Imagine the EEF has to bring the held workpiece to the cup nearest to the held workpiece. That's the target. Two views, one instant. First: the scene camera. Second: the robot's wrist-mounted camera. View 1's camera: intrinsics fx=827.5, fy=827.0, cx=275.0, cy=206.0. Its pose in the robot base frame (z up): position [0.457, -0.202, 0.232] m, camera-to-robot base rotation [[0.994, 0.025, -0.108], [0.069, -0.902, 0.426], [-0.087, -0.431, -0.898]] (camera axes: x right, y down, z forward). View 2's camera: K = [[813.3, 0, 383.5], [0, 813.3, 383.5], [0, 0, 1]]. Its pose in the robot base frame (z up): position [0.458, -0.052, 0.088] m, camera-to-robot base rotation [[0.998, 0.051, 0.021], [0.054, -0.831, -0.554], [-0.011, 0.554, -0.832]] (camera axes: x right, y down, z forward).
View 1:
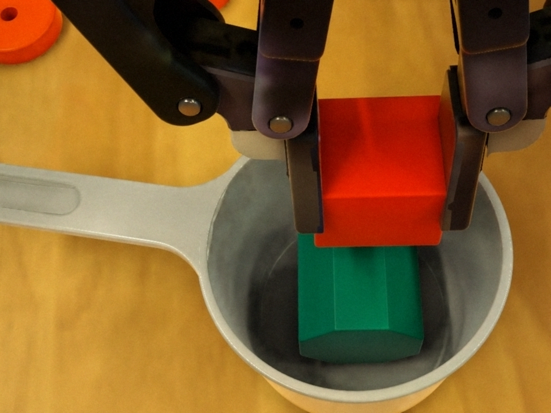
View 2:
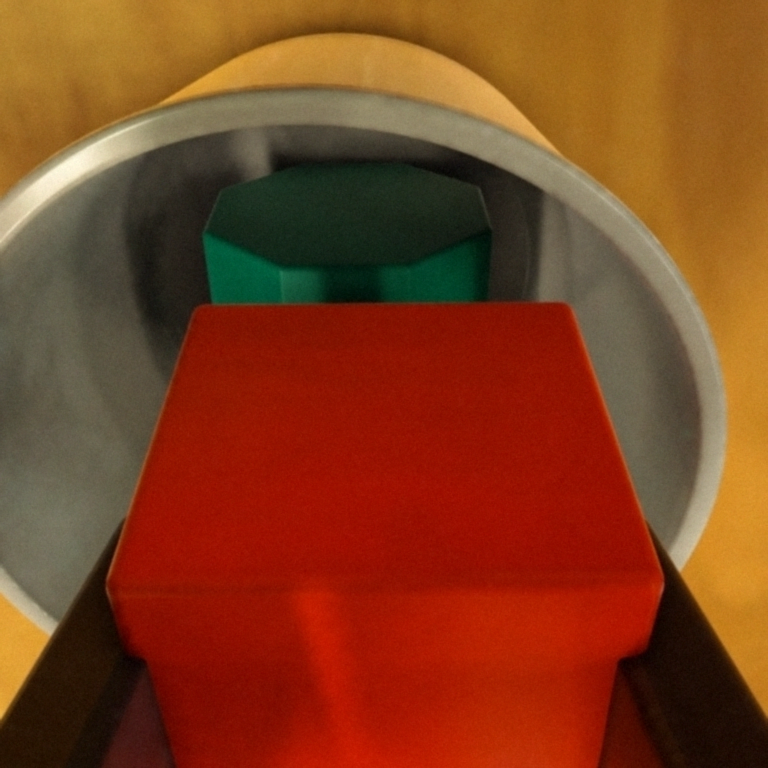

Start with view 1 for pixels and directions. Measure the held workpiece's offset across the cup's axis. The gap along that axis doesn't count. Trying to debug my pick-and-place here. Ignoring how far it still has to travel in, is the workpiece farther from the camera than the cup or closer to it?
Farther

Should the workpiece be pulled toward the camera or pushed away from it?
pulled

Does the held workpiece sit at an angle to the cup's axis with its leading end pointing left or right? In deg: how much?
Left, 1°

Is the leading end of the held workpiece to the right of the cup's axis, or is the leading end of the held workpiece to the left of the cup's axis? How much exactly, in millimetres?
Right, 6.1 mm

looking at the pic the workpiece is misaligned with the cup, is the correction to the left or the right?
to the left

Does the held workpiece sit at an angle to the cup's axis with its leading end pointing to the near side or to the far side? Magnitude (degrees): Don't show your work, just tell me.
0°
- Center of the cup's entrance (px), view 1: x=352, y=244
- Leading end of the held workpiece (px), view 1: x=375, y=200
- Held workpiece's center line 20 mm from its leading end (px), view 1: x=377, y=167
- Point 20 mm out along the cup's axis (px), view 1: x=351, y=213
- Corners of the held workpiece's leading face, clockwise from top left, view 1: x=313, y=158, x=432, y=155, x=440, y=246, x=314, y=248
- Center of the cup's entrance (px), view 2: x=323, y=496
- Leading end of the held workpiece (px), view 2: x=383, y=423
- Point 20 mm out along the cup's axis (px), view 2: x=307, y=644
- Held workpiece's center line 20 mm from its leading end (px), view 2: x=384, y=574
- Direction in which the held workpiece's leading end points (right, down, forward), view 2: [0.00, -0.56, 0.83]
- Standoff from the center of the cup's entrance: 2.6 mm
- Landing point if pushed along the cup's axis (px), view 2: x=383, y=407
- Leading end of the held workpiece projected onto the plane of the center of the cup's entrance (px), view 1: x=374, y=204

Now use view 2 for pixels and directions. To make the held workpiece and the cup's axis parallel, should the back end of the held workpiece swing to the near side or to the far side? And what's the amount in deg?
0°

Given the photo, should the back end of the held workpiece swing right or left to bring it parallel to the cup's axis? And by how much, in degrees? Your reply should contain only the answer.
Left, 1°
